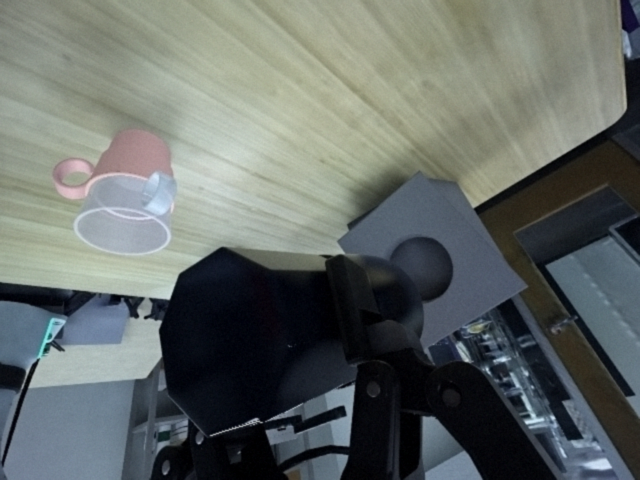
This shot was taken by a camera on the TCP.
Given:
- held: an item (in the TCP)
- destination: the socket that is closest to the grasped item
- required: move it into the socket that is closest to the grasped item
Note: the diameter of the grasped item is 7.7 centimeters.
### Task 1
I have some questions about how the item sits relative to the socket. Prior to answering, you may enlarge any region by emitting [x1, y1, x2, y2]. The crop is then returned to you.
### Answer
[180, 110, 550, 480]
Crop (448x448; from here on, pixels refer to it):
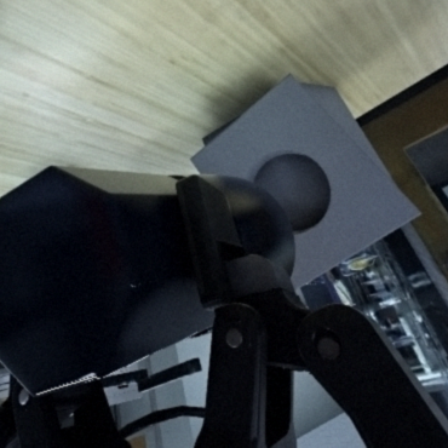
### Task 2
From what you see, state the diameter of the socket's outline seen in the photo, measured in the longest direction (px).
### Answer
89 px
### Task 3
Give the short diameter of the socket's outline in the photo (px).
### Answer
84 px
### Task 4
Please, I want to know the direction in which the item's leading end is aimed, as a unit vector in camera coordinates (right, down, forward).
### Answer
[0.48, 0.16, 0.86]
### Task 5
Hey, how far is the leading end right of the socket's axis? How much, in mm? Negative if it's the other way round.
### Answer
-7.6
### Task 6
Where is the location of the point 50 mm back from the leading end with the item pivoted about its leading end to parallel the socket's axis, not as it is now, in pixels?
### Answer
(186, 259)
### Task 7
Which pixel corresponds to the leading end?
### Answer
(224, 244)
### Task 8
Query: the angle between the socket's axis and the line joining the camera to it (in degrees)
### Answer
10°
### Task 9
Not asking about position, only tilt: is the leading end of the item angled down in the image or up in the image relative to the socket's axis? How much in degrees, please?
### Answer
Down, 5°
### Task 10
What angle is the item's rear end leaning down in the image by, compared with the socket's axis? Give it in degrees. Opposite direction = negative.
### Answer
-5
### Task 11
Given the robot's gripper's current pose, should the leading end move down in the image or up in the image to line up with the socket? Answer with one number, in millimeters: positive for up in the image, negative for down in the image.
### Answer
28.0
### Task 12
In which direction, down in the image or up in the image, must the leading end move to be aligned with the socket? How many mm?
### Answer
Up, 28.0 mm
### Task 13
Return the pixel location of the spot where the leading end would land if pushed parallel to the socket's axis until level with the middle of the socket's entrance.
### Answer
(276, 222)
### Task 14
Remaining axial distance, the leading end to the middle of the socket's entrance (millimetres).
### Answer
Can't tell exactly when looking along the axis: roughly 120 to 155 mm. A look from the side would settle it.
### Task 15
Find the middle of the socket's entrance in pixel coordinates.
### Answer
(284, 192)
